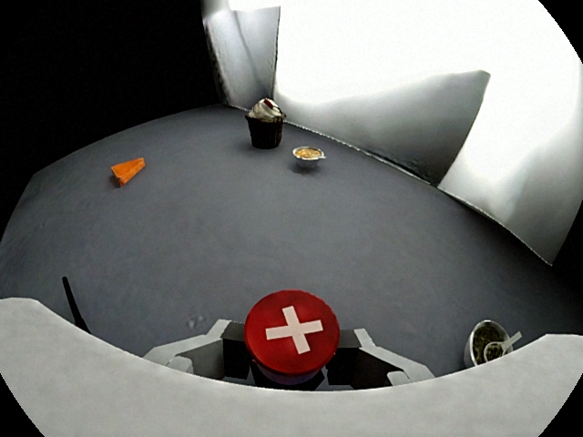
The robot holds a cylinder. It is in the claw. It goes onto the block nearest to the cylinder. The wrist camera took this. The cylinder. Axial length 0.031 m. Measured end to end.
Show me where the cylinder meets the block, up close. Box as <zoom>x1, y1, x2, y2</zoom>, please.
<zoom>200, 267, 370, 437</zoom>
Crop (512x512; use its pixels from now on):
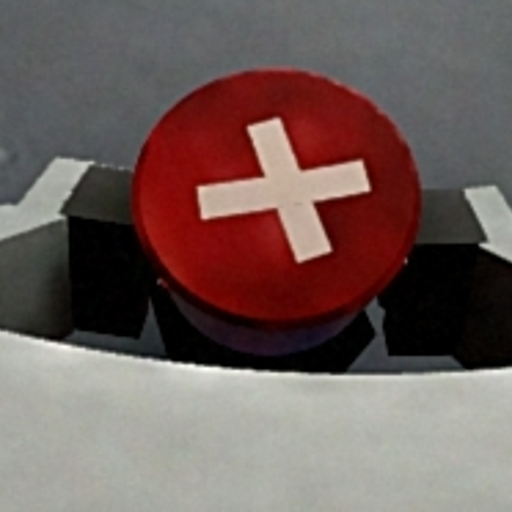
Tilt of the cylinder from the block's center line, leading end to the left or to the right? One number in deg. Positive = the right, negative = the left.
0
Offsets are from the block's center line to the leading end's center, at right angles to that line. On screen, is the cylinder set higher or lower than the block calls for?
higher
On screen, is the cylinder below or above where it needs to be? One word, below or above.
above
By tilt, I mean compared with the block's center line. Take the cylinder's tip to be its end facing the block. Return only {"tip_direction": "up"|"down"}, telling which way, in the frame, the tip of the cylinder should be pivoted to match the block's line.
{"tip_direction": "down"}
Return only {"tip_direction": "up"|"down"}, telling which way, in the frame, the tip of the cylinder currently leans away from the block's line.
{"tip_direction": "up"}
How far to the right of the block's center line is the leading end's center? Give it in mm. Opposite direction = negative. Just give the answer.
1
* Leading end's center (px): [269, 255]
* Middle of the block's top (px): [261, 316]
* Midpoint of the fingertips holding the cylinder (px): [272, 221]
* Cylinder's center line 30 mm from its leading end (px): [277, 190]
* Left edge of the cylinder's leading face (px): [162, 250]
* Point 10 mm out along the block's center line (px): [262, 303]
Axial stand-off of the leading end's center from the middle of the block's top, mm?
Can't tell exactly from nearly end-on: about 0 to 8 mm. A look from the side would help.
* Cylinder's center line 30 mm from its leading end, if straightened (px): [277, 179]
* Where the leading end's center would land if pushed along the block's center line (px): [269, 259]
